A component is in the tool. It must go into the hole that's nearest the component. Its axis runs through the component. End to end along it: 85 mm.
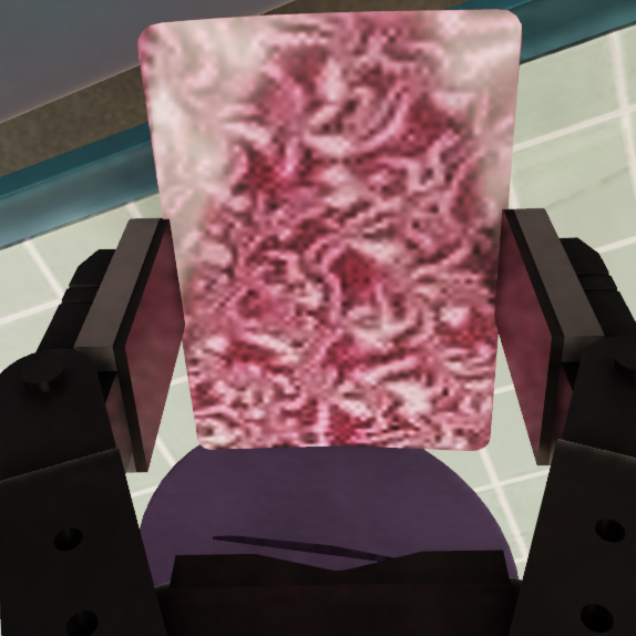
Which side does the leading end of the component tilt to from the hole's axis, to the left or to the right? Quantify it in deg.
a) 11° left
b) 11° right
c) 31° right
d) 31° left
b
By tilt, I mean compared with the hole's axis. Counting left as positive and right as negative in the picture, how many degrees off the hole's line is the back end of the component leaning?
11°
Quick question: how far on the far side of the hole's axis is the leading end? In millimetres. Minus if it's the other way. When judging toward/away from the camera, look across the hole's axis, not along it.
-15.4
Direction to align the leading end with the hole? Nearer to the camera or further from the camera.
Further
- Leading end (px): (343, 448)
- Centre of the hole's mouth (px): (332, 550)
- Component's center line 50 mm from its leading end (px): (335, 225)
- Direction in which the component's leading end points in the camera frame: [0.04, 0.87, 0.49]
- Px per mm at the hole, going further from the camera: 3.5
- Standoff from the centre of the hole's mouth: 47.3 mm
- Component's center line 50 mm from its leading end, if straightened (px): (396, 229)
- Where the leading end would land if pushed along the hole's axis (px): (305, 602)
